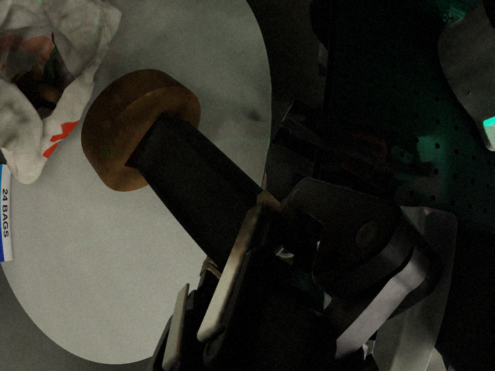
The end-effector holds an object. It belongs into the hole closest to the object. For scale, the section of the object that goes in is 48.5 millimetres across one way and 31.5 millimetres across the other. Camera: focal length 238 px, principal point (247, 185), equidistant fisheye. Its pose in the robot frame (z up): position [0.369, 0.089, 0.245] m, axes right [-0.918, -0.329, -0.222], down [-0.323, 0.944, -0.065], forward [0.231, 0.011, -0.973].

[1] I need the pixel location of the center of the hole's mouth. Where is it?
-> (154, 143)
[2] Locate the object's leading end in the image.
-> (159, 141)
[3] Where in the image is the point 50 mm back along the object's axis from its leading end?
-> (196, 181)
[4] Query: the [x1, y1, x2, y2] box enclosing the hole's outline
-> [123, 111, 183, 171]
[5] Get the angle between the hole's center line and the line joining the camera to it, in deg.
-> 55°
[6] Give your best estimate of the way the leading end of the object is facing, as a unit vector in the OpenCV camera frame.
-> [-0.69, -0.65, 0.31]
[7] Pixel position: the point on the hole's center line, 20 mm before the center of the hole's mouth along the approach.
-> (169, 158)
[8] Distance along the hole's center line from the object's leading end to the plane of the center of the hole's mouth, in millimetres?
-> 2.1 mm
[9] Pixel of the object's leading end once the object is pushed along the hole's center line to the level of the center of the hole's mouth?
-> (158, 139)
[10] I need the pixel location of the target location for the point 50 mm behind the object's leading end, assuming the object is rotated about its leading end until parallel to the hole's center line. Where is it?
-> (200, 180)
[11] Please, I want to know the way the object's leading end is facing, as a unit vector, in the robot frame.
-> [0.92, -0.39, -0.11]
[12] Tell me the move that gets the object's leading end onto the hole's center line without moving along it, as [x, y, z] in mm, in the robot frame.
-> [1.7, 4.3, 1.2]
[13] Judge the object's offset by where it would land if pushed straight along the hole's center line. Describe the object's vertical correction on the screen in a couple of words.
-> Move it down
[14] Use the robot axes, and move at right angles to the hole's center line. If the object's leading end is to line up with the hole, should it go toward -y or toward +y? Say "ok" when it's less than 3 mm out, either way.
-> +y
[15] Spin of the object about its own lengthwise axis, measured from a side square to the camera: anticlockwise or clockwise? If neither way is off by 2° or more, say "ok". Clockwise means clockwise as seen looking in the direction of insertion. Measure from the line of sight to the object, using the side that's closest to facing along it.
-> anticlockwise
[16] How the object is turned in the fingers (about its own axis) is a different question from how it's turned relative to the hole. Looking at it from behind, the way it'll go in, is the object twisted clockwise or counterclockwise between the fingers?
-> counterclockwise
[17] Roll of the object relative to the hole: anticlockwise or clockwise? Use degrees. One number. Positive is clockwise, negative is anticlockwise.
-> -15
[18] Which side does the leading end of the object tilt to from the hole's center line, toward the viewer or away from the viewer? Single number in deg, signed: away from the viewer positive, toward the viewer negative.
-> 6
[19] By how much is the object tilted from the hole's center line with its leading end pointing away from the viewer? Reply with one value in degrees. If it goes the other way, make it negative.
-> 6
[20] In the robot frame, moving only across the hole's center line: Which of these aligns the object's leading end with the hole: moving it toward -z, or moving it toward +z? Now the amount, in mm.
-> +z, 1.2 mm
